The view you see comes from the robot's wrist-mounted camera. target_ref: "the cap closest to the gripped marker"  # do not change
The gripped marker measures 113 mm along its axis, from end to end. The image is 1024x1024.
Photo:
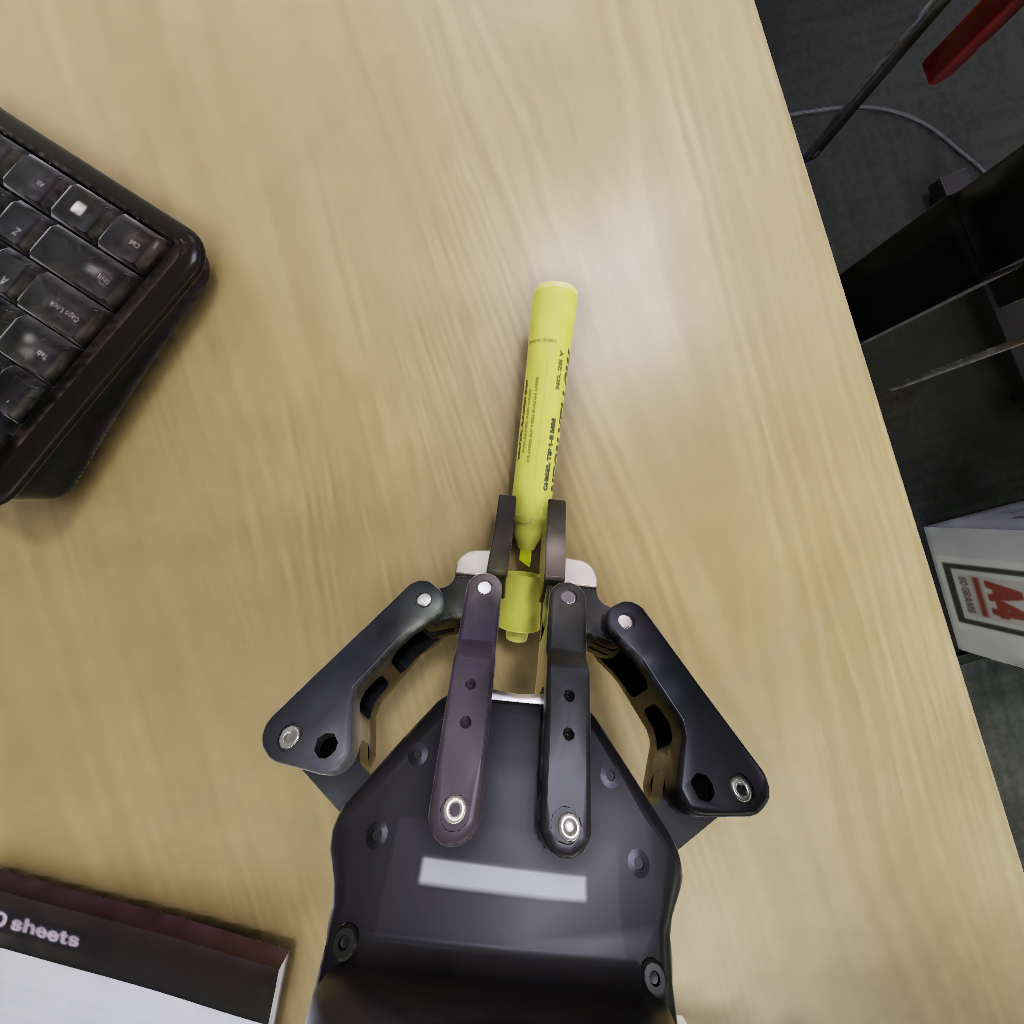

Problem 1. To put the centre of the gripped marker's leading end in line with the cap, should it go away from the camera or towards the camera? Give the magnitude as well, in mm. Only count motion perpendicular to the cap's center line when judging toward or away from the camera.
Unclear from this view: probably between 8 mm towards and 4 mm away. I'd look again from closer, or from another side.
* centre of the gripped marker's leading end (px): [526, 565]
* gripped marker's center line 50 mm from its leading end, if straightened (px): [539, 451]
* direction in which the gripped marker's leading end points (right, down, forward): [-0.11, 0.99, 0.12]
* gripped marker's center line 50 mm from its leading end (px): [539, 449]
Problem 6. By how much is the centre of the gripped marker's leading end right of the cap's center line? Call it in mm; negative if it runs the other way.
1
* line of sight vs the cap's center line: 81°
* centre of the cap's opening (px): [523, 573]
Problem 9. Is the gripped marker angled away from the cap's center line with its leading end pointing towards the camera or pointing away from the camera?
away
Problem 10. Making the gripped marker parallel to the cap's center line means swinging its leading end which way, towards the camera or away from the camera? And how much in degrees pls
towards, 8°
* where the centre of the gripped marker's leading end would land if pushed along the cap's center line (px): [525, 572]
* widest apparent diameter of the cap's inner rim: 31 px
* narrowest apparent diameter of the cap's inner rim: 5 px
